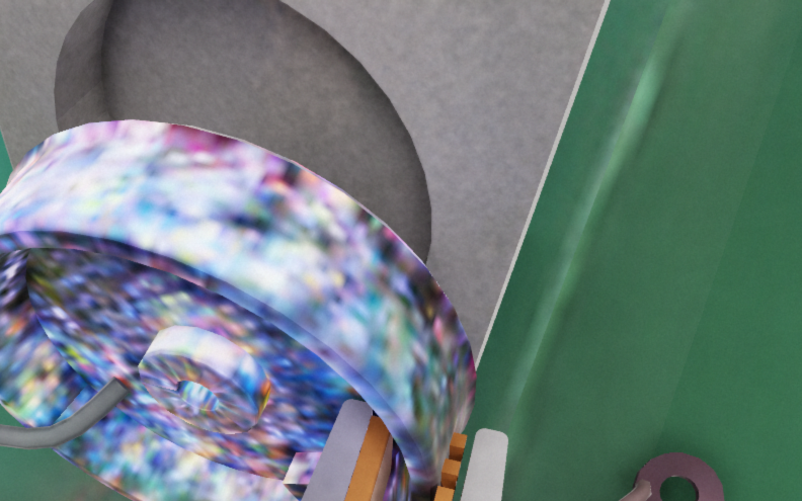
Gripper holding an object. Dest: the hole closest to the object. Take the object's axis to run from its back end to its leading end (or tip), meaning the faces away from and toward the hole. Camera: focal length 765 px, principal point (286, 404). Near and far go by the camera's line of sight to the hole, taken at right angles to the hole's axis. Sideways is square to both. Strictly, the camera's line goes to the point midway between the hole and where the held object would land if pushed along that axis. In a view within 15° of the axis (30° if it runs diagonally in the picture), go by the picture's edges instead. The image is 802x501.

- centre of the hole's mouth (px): (232, 192)
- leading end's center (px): (235, 324)
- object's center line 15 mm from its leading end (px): (194, 401)
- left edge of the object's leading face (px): (21, 186)
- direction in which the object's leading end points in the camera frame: [0.36, -0.78, 0.50]
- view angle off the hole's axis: 47 degrees
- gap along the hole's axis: 36.5 mm
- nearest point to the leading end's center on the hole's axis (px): (132, 318)
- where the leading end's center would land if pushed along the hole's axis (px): (329, 187)
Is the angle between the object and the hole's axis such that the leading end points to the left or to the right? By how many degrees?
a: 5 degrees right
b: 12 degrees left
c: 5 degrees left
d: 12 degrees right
c
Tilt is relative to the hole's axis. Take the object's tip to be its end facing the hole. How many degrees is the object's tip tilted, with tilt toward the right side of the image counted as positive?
-5°
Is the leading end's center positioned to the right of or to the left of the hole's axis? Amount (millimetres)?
13.7 mm right
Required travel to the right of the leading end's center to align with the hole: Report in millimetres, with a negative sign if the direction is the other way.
-13.7
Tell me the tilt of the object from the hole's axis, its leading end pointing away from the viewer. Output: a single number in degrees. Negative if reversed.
-1
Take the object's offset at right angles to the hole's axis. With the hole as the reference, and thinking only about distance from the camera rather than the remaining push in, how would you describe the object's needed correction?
Further from the camera
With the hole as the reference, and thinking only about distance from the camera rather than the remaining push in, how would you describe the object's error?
Closer to the camera than the target
